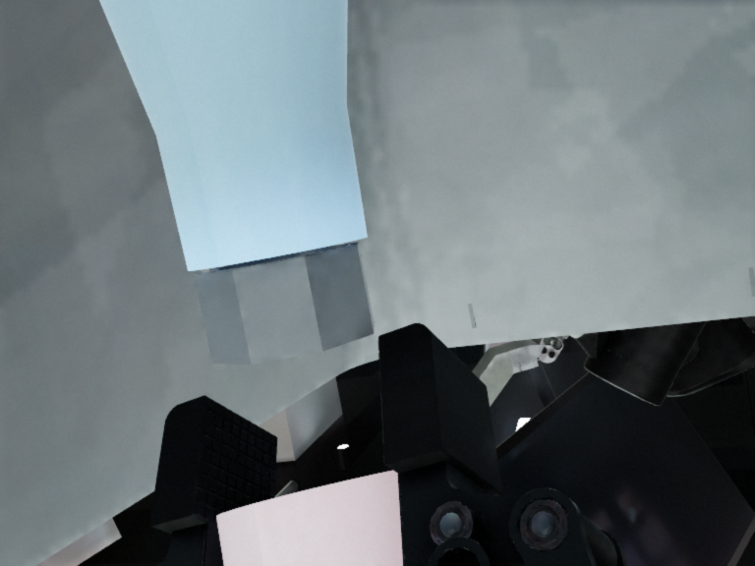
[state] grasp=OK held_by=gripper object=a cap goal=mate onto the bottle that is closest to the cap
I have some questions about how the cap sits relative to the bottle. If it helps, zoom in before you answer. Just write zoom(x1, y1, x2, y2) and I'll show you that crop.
zoom(190, 176, 580, 566)
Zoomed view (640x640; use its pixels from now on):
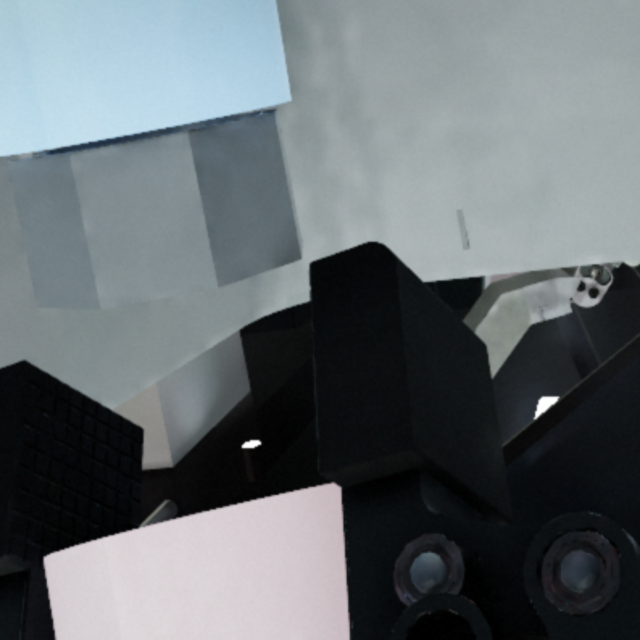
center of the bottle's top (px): [175, 274]
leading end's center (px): [224, 515]
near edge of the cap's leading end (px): [222, 507]
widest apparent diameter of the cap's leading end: 365 px
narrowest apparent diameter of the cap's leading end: 14 px
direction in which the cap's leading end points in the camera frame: [-0.23, -0.93, 0.29]
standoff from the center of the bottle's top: 19.6 mm
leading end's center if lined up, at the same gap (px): [217, 485]
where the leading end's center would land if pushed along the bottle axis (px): [179, 288]
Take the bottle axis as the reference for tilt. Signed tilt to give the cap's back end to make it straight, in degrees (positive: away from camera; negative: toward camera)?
+22°
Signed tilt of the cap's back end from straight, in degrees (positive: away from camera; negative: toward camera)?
-22°
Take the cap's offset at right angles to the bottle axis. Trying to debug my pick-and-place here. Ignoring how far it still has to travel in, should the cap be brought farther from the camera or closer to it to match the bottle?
Farther
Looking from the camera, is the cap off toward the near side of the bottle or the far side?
Near side
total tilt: 22 deg
